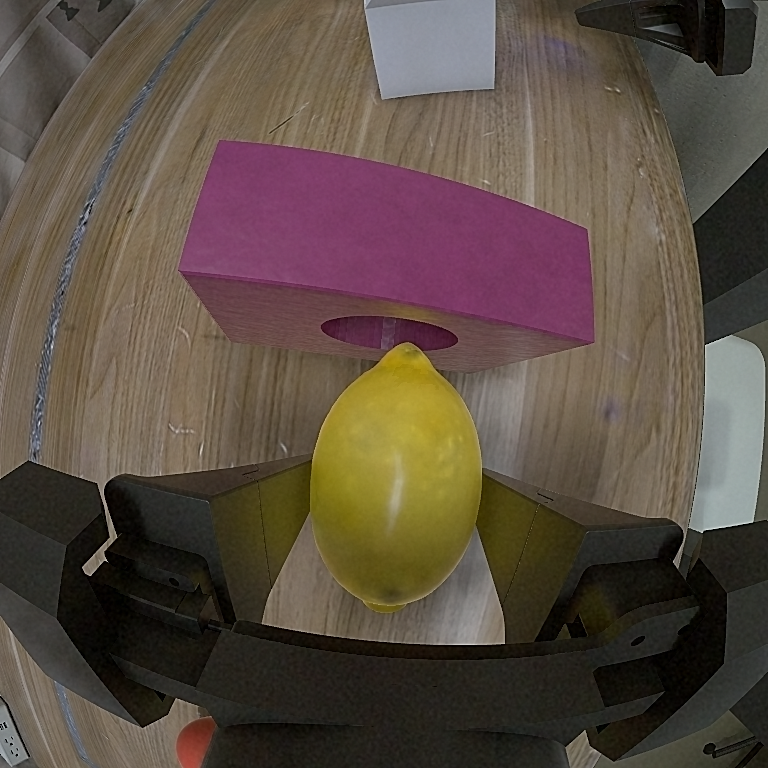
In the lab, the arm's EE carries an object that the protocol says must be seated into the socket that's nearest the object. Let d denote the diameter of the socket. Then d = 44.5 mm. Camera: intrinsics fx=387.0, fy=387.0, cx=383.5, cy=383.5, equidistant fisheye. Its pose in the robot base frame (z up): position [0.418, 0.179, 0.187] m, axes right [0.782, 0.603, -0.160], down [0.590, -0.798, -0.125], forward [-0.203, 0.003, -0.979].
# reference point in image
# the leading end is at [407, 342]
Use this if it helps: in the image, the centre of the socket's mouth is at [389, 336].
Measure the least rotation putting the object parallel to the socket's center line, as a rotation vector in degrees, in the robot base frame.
[-8, -5, 0]
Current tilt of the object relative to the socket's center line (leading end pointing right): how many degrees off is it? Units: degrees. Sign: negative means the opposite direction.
-1
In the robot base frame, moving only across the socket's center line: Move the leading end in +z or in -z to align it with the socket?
+z
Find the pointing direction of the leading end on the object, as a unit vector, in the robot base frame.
[-0.52, 0.84, 0.15]
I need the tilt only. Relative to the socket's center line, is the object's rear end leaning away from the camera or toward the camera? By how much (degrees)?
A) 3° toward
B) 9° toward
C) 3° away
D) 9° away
D
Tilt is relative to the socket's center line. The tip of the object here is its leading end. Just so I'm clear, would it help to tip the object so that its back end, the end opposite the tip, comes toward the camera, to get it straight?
Yes
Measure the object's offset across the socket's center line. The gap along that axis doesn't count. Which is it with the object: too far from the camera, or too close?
Too far from the camera, 2.5 mm.
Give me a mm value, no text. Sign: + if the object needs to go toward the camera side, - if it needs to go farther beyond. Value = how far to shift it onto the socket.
2.5
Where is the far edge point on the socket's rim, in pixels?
[389, 349]
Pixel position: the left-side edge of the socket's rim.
[321, 330]
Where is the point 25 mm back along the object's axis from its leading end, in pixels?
[401, 418]
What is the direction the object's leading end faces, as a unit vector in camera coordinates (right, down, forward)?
[0.08, -1.00, -0.04]
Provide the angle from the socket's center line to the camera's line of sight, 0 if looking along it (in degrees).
77
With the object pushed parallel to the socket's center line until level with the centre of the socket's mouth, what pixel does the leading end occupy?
[407, 339]
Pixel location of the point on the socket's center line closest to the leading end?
[388, 338]
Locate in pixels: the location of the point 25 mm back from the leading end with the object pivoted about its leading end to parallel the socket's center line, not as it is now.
[400, 418]
